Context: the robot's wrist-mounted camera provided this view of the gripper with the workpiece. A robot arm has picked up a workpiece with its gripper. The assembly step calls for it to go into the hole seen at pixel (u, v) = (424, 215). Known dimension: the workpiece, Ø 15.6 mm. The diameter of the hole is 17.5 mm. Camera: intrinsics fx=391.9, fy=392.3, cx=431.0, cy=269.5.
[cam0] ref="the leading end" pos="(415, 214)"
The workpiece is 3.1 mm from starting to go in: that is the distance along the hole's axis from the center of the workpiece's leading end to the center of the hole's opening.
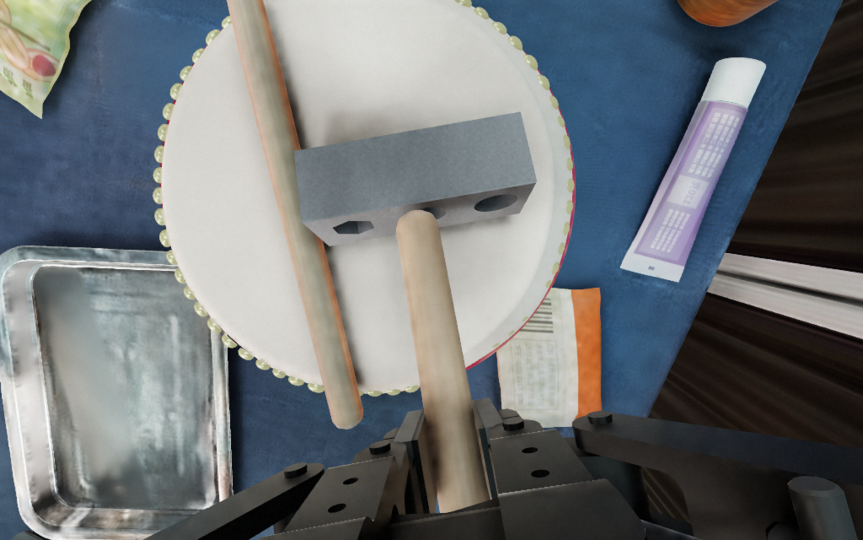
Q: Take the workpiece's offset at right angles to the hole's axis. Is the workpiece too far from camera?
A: No
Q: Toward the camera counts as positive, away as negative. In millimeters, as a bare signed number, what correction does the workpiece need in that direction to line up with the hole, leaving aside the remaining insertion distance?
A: -12
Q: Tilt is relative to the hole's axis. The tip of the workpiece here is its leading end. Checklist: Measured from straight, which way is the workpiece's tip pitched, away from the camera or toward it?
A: The tip is pitched 5° away from the camera.
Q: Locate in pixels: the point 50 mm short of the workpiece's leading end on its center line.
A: (438, 349)
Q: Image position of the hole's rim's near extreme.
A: (423, 207)
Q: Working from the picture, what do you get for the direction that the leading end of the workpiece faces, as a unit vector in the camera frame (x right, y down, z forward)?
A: [-0.17, -0.94, 0.29]
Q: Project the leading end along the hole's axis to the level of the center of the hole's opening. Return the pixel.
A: (413, 206)
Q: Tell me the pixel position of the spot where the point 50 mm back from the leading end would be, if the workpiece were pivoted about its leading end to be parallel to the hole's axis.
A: (437, 350)
